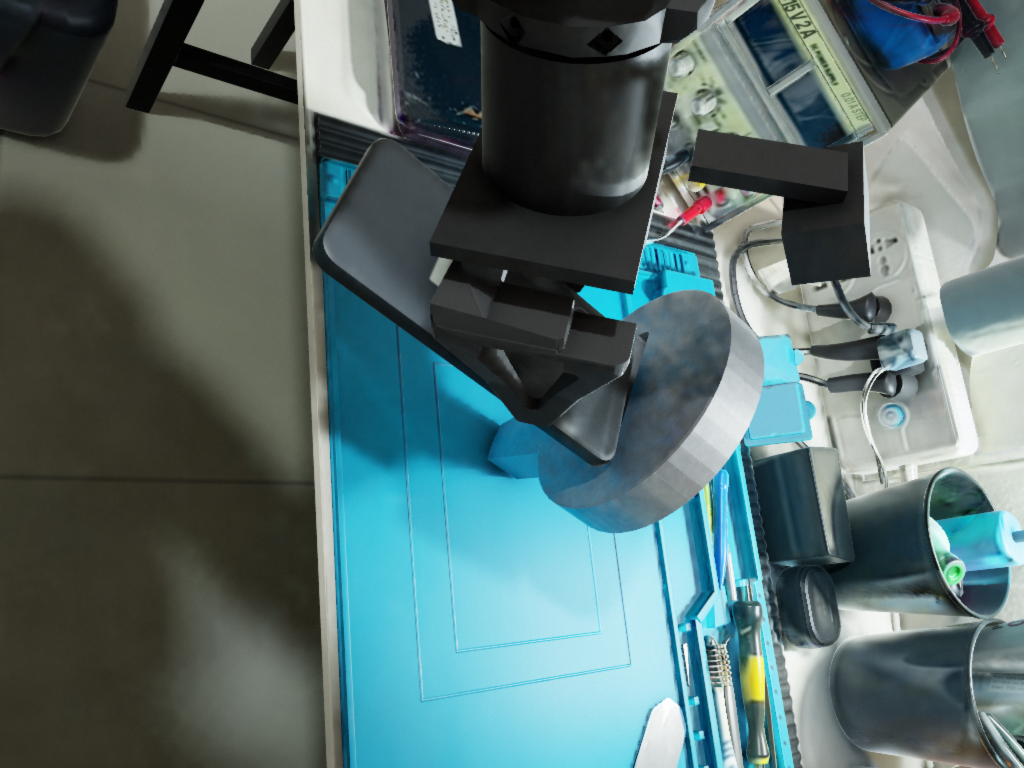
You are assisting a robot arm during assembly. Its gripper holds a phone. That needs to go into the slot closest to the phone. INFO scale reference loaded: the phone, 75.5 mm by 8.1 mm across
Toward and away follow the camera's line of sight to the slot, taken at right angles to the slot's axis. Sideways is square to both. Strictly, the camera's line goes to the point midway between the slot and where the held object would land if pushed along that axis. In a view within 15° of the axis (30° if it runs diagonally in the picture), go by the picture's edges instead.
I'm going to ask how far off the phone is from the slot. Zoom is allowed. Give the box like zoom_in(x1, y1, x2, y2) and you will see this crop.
zoom_in(310, 110, 800, 600)
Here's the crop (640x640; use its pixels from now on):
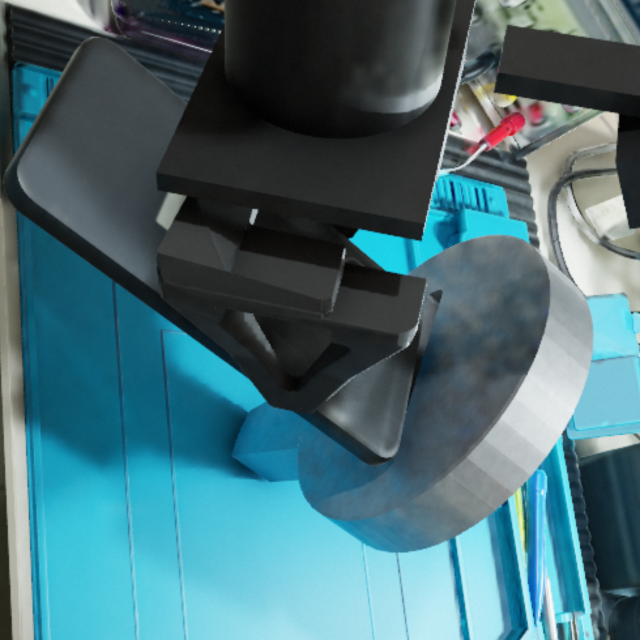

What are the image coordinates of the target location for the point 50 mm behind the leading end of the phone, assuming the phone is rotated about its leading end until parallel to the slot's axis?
(304, 306)

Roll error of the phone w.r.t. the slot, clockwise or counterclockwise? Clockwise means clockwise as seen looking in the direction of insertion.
Counterclockwise

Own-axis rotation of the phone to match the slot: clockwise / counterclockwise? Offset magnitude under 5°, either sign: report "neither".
Clockwise

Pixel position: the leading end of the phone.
(406, 386)

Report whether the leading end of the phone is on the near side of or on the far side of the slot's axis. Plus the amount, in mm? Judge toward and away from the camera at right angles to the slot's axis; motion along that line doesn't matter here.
Near side, 8.9 mm

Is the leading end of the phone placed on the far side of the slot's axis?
No

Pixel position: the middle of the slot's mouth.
(411, 370)

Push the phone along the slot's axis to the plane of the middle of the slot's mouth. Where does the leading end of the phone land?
(411, 390)

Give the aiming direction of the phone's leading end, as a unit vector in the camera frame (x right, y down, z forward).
[0.73, 0.55, 0.41]

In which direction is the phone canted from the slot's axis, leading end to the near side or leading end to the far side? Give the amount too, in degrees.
Far side, 1°

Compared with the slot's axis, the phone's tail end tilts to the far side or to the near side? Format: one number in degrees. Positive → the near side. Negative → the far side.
1
